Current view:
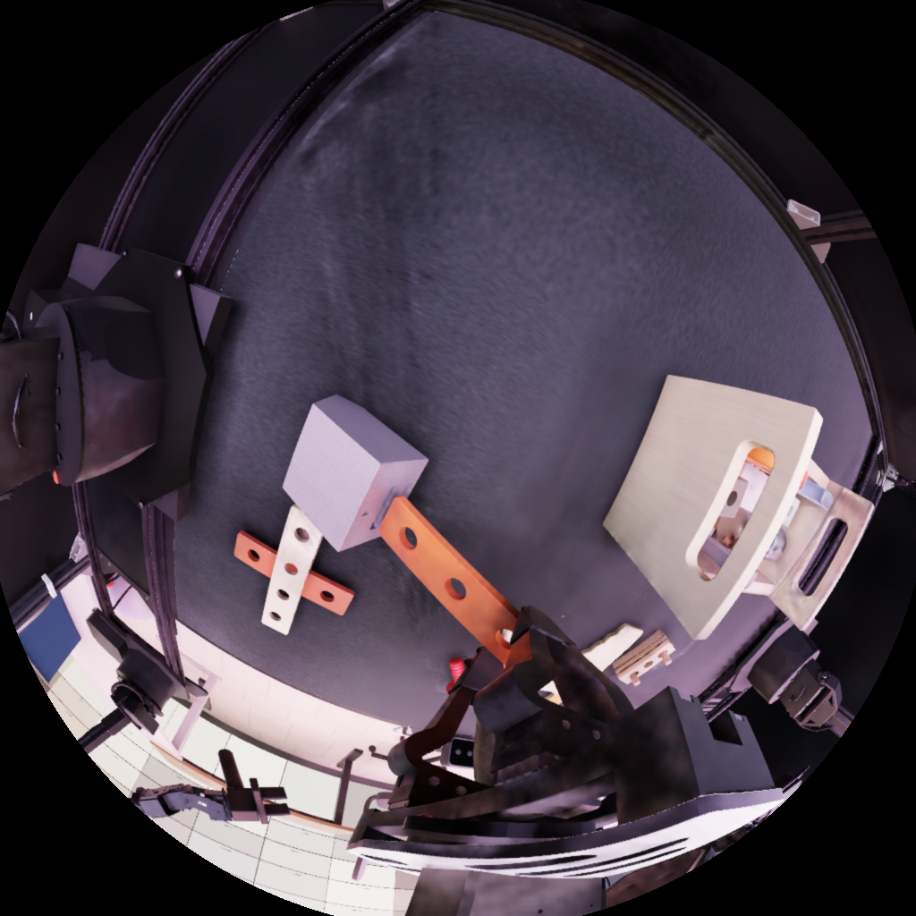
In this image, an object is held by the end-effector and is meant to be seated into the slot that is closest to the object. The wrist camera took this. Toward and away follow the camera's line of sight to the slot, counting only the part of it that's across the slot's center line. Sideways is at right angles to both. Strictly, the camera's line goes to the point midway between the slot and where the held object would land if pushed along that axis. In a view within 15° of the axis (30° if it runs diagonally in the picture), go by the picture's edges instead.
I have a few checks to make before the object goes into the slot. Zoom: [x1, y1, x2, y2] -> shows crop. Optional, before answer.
[350, 420, 590, 660]
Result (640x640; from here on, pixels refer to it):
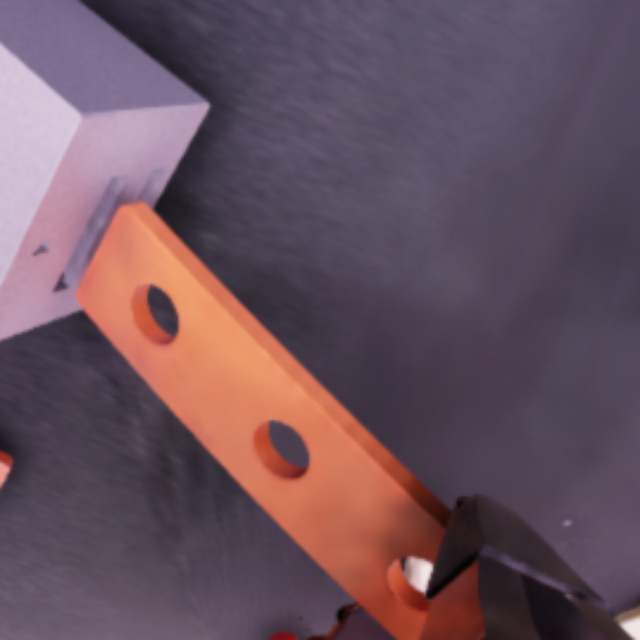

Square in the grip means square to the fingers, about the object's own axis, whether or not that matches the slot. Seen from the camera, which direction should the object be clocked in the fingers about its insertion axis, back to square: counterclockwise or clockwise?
clockwise

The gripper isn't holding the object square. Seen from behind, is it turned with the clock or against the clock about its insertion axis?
It's turned against the clock.

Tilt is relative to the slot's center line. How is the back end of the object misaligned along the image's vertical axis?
Tilted down

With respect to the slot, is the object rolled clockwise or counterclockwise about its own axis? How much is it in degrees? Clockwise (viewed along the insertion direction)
10° counterclockwise

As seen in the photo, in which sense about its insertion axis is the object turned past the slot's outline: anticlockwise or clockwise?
anticlockwise

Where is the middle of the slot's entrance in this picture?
(89, 235)

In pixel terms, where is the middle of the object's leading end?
(104, 248)

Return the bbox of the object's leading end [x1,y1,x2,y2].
[73, 195, 139, 296]

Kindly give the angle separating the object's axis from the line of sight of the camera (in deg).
67

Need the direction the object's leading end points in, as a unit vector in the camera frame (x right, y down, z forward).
[-0.69, -0.63, 0.36]

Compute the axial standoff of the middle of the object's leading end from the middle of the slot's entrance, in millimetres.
4.4

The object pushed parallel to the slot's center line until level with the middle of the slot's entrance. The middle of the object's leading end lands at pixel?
(90, 234)
